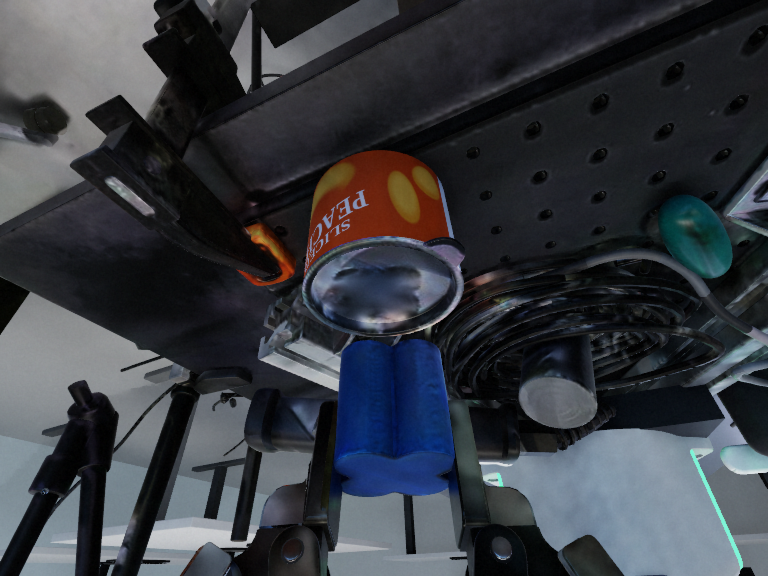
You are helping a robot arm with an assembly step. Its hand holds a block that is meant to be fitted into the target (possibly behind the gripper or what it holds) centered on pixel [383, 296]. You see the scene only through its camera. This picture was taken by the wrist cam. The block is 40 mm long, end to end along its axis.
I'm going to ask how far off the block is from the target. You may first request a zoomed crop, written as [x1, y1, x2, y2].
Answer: [130, 146, 560, 576]
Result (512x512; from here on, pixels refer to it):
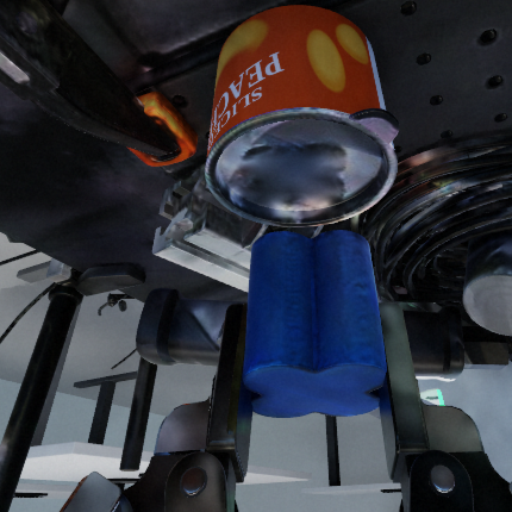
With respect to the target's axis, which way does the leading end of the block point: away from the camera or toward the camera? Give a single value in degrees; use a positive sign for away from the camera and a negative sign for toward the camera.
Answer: 8
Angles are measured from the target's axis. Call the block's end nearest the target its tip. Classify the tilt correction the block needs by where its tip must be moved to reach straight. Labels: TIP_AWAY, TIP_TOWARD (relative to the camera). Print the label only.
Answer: TIP_TOWARD
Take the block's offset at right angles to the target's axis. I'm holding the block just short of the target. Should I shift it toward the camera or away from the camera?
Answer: I should shift it toward the camera.
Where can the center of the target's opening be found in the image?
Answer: [301, 178]
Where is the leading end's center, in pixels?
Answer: [310, 265]
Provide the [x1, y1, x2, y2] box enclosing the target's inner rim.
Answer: [216, 119, 387, 222]
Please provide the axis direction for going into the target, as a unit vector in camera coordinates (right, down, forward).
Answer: [-0.03, -0.79, 0.62]
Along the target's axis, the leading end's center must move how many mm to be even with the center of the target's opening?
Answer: 25.7 mm
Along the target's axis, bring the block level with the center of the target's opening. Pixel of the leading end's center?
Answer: [307, 199]
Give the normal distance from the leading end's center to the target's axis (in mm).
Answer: 12.9 mm
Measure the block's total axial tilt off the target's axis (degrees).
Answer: 8 deg
